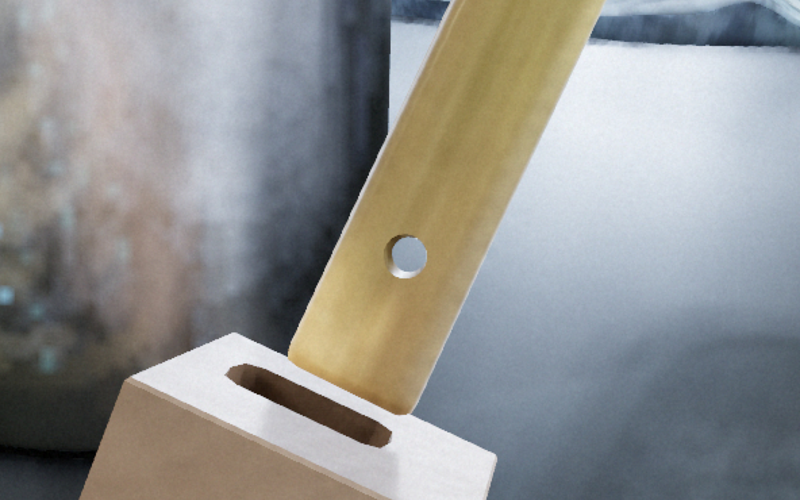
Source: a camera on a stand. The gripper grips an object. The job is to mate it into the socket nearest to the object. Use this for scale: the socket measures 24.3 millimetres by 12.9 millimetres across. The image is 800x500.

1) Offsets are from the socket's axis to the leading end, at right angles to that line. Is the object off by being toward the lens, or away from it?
Toward the lens, 1.3 mm.

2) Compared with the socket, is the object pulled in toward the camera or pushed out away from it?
Pulled in

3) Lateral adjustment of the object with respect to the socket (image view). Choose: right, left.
Left

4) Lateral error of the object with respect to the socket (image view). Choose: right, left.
Right

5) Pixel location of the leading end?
(346, 389)

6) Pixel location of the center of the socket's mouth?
(311, 404)

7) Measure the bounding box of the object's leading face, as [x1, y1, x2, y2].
[283, 358, 408, 422]

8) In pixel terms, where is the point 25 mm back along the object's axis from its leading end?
(424, 220)

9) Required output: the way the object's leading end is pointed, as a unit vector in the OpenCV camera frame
[-0.43, 0.88, 0.22]

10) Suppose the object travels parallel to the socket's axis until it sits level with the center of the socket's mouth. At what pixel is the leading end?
(334, 417)

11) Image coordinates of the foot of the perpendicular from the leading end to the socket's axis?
(322, 376)
